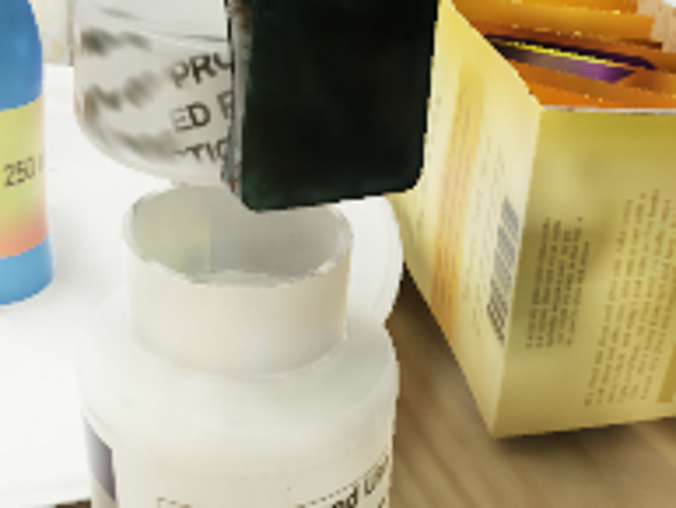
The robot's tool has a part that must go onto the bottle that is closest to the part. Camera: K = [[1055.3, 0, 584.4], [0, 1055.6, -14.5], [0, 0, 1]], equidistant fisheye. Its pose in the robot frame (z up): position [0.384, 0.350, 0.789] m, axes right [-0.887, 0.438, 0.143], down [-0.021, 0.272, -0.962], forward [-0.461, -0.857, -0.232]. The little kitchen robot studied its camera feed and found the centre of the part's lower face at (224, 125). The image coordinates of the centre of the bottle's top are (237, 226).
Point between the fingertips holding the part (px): (240, 132)
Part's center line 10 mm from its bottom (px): (228, 49)
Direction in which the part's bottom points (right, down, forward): [-0.14, 0.97, 0.22]
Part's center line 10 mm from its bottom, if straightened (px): (227, 49)

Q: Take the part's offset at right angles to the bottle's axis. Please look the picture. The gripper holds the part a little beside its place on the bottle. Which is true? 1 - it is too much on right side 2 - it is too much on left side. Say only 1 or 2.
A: 2

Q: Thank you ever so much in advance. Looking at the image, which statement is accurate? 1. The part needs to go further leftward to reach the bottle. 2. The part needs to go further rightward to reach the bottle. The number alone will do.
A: 2

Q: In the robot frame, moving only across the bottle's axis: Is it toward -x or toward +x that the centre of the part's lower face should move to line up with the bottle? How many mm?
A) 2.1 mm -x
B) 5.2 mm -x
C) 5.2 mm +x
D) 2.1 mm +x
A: A

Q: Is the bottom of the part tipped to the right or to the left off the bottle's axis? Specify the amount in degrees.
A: 0°

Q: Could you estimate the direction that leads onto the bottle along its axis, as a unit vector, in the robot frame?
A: [0.00, 0.00, -1.00]
